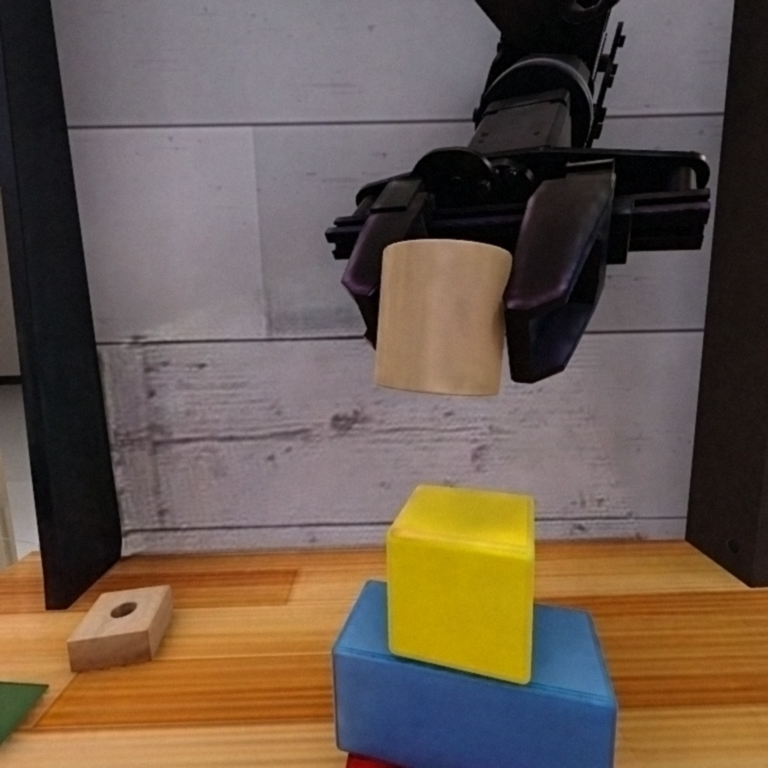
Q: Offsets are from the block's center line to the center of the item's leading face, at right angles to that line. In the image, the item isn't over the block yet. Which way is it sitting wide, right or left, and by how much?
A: Left, 7 mm
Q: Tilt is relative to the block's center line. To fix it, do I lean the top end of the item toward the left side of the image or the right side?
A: Left side
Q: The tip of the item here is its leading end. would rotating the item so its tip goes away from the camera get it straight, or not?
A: yes
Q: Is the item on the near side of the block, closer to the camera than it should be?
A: No
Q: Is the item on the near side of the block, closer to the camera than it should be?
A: No
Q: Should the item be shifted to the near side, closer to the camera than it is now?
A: Yes
